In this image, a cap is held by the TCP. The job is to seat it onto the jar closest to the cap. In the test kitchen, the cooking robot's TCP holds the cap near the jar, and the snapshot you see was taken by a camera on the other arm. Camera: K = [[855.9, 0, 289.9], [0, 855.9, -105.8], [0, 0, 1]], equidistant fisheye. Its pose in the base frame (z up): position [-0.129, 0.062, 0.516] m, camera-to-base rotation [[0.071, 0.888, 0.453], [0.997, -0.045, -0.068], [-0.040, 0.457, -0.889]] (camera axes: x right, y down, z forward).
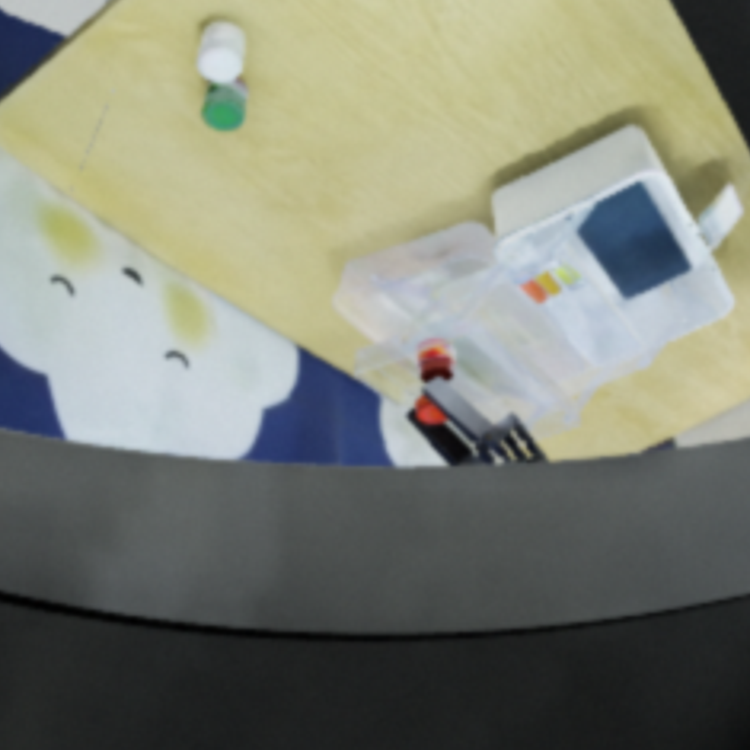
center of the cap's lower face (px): [434, 402]
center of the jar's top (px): [436, 376]
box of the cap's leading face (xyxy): [414, 392, 454, 412]
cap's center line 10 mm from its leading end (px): [435, 412]
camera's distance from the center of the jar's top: 75.3 cm
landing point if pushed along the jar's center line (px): [433, 384]
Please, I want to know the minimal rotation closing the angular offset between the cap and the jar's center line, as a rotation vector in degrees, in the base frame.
[1, 3, 0]
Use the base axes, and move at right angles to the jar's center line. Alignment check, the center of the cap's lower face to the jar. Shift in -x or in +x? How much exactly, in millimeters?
Unclear from this view: probably between 31.0 mm -x and 9.0 mm -x. A closer look or another angle would help.
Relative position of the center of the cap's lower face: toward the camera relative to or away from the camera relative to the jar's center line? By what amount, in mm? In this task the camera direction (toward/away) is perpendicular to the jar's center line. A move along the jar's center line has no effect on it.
Unclear from this view: somewhere between 2.0 mm toward and 21.0 mm away. I'd look again from closer, or from another side.
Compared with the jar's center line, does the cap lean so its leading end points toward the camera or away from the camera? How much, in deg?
3° away
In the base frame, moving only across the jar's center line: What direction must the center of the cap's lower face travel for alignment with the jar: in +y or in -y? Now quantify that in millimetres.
Can't tell exactly from this view: probably between 3.0 mm -y and 9.0 mm +y. A closer look or another angle would help.
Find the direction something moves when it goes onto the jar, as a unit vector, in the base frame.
[0.00, 0.00, -1.00]
